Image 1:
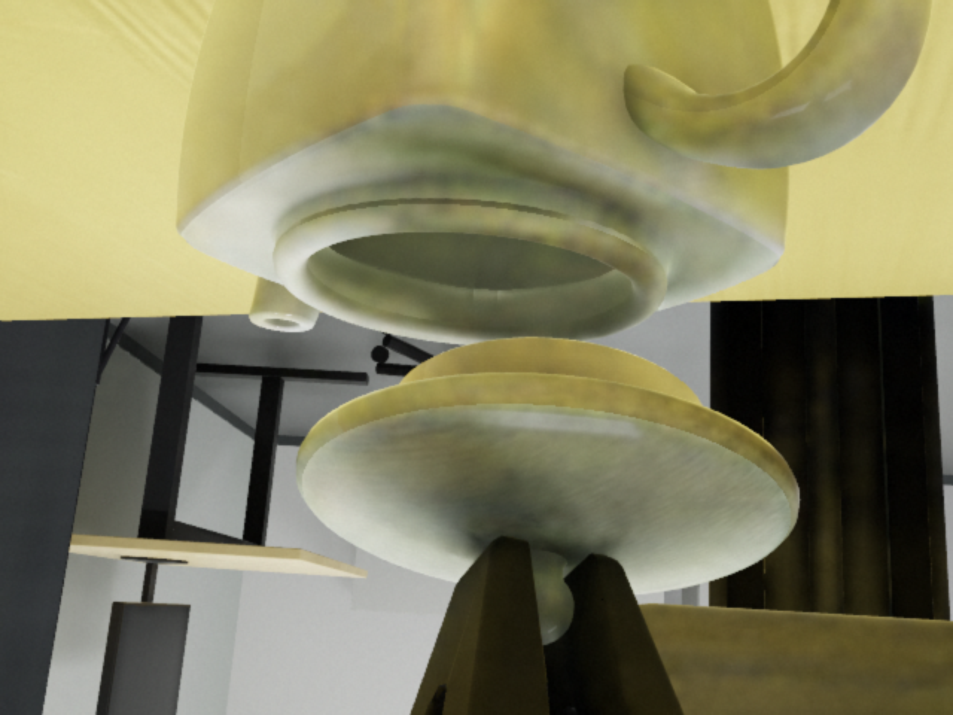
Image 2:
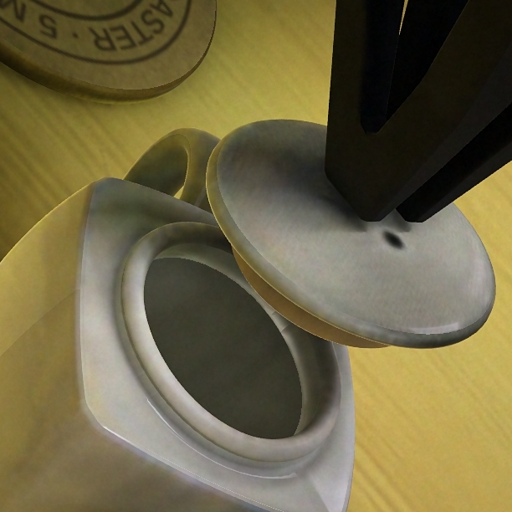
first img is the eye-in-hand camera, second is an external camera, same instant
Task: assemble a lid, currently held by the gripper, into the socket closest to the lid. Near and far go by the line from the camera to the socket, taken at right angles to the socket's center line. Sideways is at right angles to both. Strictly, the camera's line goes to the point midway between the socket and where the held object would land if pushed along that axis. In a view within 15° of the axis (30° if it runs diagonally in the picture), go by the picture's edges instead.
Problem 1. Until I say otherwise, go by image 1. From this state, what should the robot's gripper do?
Swing the lid's rear end 16° further from the camera, pivoting on its leading end. Move the lid 10 mm to the left and 1 mm further from the camera. Then push it straight in.
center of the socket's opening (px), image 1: (467, 296)
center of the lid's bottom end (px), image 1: (547, 417)
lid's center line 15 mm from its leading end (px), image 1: (539, 537)
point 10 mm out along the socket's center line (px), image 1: (462, 375)
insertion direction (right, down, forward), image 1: [0.06, -0.97, 0.25]
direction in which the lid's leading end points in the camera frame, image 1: [0.10, -0.85, 0.51]
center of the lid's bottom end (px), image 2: (323, 275)
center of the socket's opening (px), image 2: (238, 335)
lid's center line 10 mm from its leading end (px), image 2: (349, 234)
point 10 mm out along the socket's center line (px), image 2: (274, 306)
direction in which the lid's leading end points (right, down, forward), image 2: [-0.40, 0.72, 0.56]
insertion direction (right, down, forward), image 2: [-0.59, 0.51, 0.63]
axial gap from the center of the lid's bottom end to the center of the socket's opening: 15 mm
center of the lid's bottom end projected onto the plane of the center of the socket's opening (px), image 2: (270, 317)
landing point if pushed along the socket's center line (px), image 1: (553, 298)
